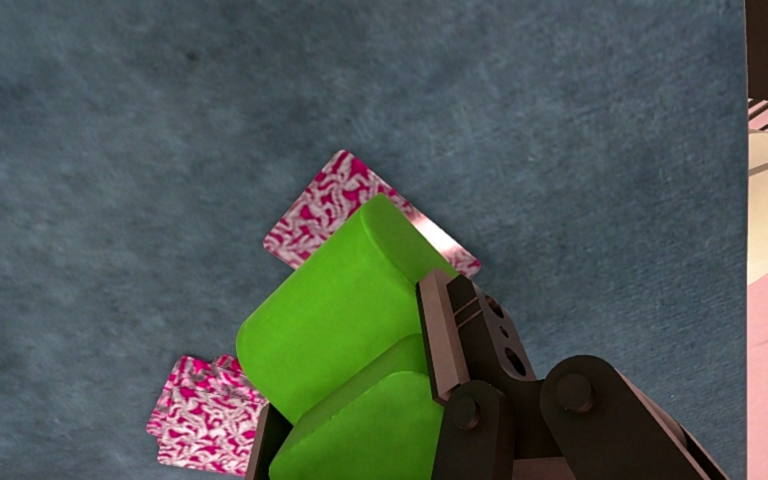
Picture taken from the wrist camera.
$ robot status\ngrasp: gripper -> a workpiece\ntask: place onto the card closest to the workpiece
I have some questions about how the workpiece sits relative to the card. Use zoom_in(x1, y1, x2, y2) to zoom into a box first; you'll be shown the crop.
zoom_in(160, 20, 620, 480)
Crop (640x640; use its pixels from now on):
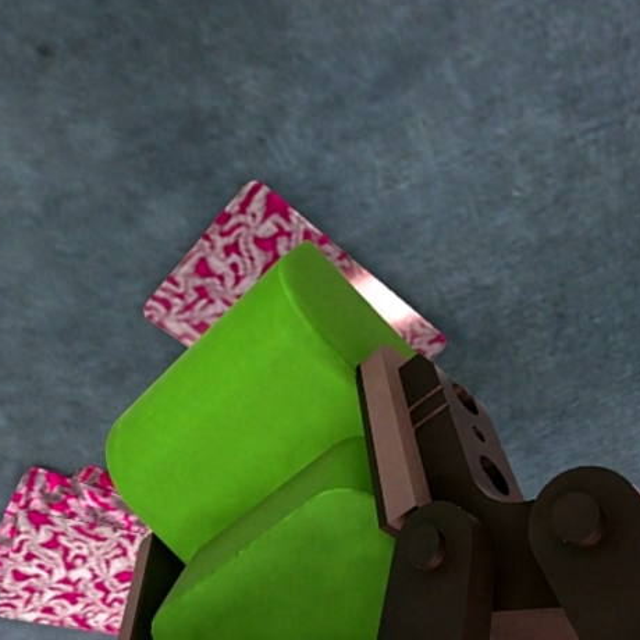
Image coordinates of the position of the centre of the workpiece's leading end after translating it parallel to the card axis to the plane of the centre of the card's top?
(298,326)
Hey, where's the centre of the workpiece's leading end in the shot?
(311,405)
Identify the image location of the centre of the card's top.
(300,327)
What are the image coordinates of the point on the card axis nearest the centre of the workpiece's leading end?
(314,406)
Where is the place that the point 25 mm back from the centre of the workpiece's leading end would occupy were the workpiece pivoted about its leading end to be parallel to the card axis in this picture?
(322,469)
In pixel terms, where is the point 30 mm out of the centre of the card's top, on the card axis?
(309,375)
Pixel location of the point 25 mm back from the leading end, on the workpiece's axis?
(283,456)
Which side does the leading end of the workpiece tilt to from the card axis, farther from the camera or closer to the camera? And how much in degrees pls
10° farther
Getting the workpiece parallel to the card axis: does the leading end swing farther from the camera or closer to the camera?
closer
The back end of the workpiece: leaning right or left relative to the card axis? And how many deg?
18° left
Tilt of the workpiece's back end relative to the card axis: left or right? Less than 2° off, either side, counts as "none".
left
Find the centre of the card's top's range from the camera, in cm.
19.2 cm
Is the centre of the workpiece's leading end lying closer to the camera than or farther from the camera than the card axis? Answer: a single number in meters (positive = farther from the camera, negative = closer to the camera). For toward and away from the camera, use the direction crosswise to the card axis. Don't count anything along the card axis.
-0.001
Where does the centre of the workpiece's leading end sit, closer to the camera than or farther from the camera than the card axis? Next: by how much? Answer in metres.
0.001 m closer
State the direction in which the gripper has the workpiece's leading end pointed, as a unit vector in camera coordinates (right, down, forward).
[0.24, -0.29, 0.93]
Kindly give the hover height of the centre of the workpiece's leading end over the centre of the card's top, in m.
0.046
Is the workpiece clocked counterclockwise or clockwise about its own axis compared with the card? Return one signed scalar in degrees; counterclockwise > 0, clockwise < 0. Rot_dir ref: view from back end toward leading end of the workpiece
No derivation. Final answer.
-3
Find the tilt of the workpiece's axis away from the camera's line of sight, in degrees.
30
